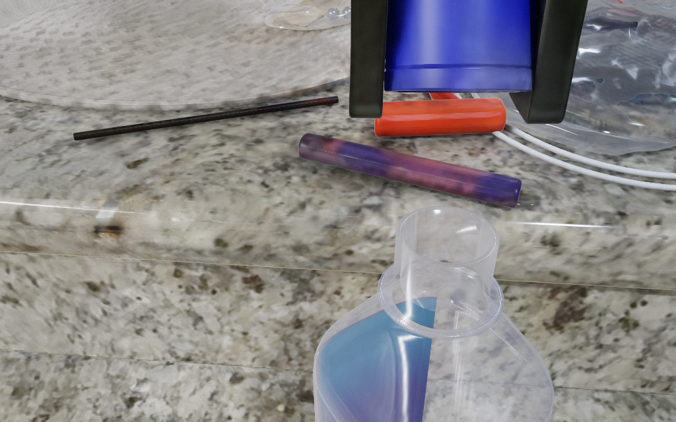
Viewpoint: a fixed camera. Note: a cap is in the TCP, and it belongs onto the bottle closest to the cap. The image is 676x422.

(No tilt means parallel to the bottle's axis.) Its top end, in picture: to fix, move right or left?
right
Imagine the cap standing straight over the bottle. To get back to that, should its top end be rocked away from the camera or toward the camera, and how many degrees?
Toward the camera, 25 degrees.
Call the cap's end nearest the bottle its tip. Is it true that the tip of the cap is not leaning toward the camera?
No
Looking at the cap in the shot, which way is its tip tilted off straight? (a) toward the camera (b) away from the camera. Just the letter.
a
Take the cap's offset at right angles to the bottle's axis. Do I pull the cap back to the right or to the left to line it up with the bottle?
right
